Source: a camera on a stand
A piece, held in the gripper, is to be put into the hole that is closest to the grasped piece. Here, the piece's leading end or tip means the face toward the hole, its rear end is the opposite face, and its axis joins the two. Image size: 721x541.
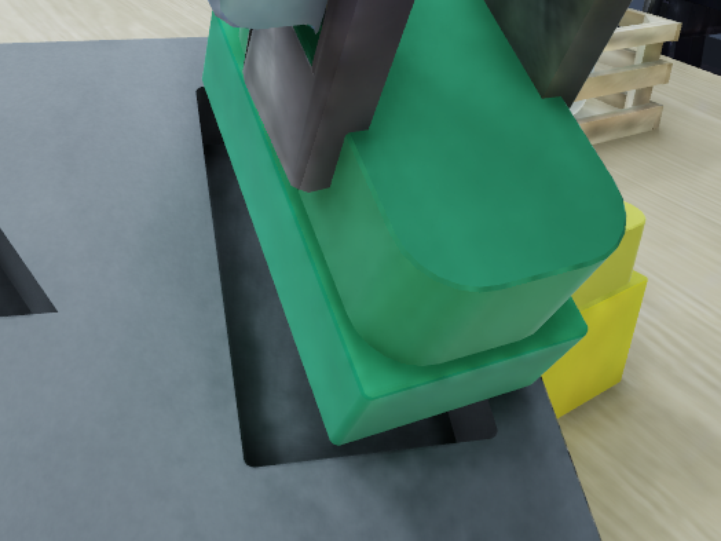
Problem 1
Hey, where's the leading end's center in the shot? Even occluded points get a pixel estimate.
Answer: (353, 215)

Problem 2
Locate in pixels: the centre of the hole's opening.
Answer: (327, 239)

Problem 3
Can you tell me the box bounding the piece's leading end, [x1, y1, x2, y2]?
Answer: [200, 47, 536, 447]

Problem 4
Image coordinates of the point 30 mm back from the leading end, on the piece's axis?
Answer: (406, 98)

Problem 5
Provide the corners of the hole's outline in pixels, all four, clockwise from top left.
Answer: (195, 86), (385, 78), (500, 438), (244, 468)

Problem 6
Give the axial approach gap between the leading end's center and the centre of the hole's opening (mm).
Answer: 5.2 mm

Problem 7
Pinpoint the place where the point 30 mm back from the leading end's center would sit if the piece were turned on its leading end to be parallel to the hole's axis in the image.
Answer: (394, 83)

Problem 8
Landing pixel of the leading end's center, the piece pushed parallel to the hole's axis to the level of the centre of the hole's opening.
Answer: (347, 234)

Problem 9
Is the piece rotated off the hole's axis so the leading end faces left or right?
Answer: left

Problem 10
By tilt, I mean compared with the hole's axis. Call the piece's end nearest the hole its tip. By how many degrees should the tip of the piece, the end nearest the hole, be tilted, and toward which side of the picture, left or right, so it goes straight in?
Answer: 4° to the right

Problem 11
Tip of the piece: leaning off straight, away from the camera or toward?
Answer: Away

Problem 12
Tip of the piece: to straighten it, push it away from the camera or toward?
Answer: Toward

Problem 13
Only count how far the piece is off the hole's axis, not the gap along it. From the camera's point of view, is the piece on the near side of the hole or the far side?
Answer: The far side.

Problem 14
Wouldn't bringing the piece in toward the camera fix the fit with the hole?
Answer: Yes

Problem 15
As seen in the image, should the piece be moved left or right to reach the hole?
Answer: Left

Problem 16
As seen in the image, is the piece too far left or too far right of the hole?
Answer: Too far right

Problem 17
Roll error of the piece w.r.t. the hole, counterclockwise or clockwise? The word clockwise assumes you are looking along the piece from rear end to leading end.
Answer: counterclockwise

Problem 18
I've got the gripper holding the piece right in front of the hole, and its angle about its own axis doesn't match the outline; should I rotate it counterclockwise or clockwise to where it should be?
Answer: Rotate it 10° clockwise.

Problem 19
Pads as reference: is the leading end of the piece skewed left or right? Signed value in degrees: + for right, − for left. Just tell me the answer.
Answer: 0
